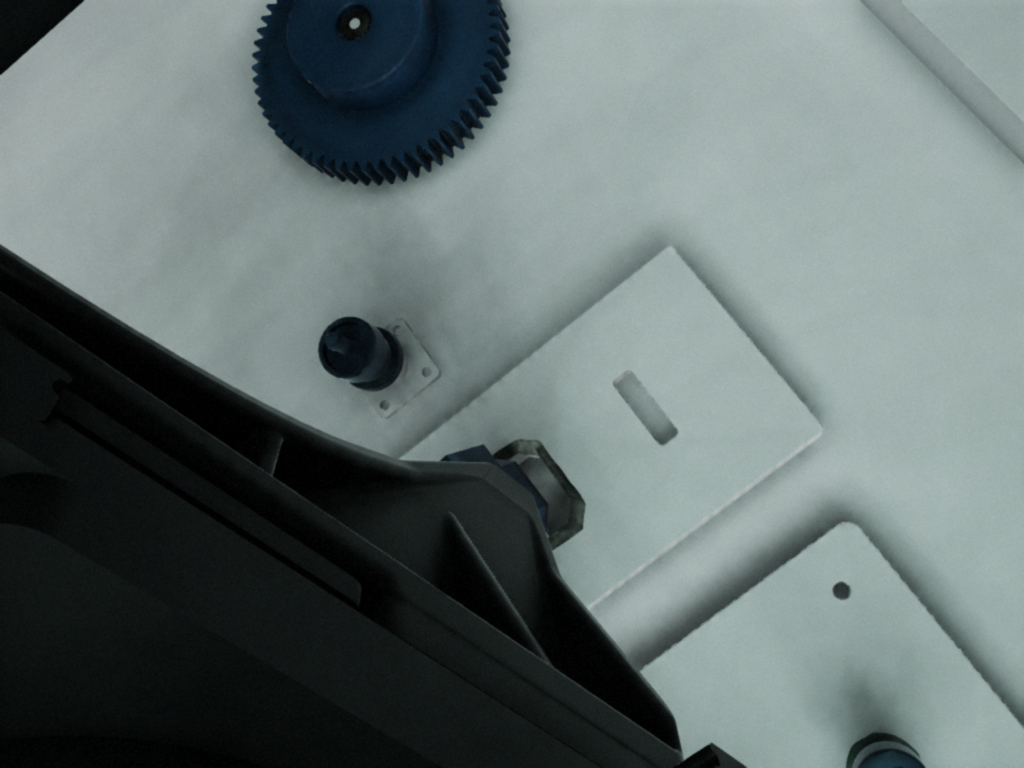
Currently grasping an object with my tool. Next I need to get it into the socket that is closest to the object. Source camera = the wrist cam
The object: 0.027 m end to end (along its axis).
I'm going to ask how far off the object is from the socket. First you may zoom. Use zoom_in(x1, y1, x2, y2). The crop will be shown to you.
zoom_in(400, 420, 580, 600)
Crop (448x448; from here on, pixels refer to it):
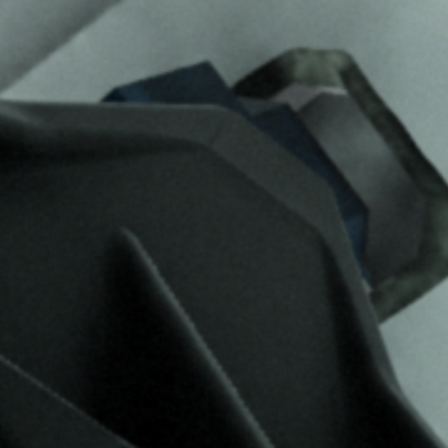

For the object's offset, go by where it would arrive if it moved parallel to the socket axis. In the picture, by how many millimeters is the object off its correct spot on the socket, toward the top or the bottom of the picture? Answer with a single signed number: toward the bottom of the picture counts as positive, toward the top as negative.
+1 mm

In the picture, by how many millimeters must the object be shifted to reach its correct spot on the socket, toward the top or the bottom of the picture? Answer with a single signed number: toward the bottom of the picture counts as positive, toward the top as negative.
-1 mm

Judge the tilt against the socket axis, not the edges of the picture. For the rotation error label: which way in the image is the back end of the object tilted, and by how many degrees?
Left, 8.9°

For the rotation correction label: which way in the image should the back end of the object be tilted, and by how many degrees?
Right, 8.9°

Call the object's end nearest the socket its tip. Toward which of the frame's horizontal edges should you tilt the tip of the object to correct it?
Toward the bottom edge

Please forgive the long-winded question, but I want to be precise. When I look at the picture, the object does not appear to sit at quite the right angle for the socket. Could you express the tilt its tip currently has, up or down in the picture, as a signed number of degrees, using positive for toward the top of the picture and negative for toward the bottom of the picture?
+12.9°
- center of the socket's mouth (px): (338, 178)
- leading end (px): (290, 188)
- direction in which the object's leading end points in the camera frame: [0.40, -0.07, 0.91]

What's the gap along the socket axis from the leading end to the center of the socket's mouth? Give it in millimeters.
Unclear from nearly end-on: about 0 to 8 mm. A side view would settle it.
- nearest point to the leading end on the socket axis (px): (326, 175)
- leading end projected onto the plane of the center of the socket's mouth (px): (304, 191)
